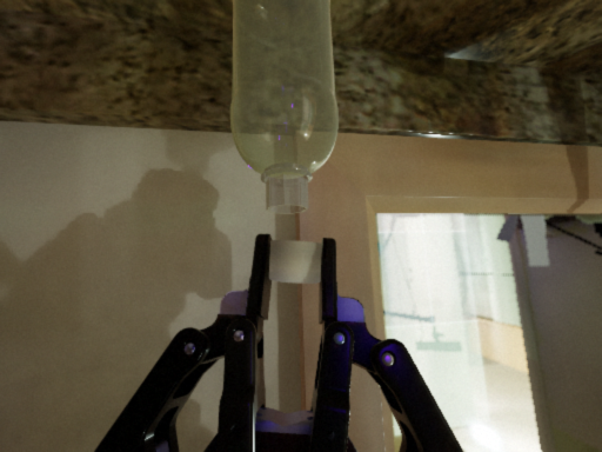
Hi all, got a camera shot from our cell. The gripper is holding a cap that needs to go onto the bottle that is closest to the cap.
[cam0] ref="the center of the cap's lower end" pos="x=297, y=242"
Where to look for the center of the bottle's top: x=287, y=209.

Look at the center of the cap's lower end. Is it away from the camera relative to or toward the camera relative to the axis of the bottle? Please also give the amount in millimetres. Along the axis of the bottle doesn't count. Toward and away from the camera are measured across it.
Unclear from this view: somewhere between 7.0 mm toward and 5.0 mm away. A closer look or another angle would help.
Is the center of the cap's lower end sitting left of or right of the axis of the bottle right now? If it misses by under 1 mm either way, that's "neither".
Right
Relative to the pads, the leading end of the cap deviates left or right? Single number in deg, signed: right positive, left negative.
1
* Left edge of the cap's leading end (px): x=269, y=241
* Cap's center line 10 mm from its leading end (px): x=295, y=262
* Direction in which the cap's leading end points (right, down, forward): [0.06, -0.99, 0.14]
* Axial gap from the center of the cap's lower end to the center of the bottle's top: 18.4 mm
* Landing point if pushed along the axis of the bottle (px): x=295, y=207
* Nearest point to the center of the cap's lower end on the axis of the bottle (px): x=288, y=243
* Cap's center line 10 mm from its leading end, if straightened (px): x=297, y=262
